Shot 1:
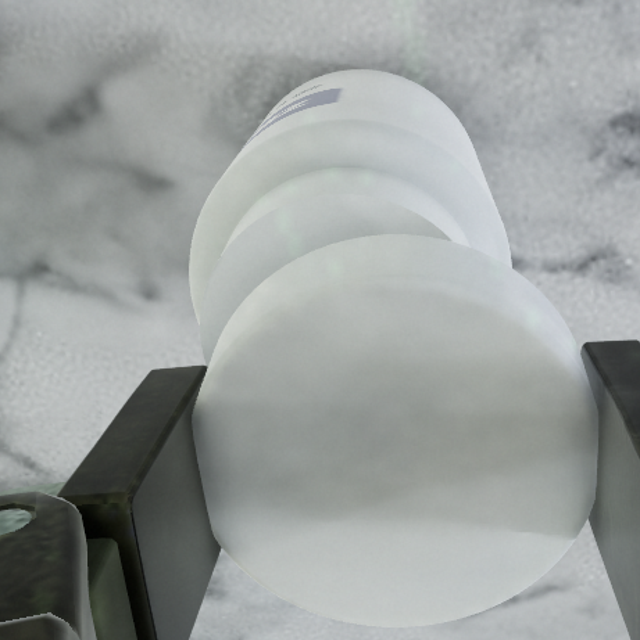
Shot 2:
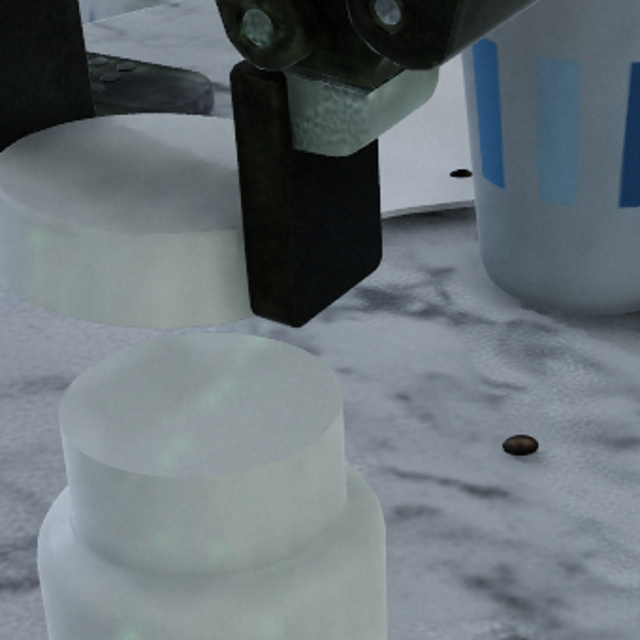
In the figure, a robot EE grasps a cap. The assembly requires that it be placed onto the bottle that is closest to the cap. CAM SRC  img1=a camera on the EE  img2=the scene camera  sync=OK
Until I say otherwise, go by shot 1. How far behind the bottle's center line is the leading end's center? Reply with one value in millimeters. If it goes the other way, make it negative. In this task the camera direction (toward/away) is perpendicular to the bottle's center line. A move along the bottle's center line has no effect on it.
2.0
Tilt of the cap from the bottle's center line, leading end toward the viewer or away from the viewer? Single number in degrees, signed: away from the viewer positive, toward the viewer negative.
-4
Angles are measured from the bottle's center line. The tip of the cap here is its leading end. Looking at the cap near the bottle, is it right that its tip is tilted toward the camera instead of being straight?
Yes
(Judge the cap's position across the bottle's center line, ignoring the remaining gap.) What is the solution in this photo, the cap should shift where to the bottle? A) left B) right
A
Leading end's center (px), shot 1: (397, 413)
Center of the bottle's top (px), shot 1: (345, 336)
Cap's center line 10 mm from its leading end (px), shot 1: (397, 456)
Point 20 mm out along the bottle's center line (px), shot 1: (339, 395)
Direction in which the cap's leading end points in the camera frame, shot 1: [-0.02, -0.48, 0.88]
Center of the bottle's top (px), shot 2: (203, 399)
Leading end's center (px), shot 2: (166, 256)
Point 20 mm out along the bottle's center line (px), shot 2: (192, 278)
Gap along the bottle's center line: 20.3 mm
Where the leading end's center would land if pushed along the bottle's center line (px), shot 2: (178, 377)
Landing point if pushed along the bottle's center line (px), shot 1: (396, 352)
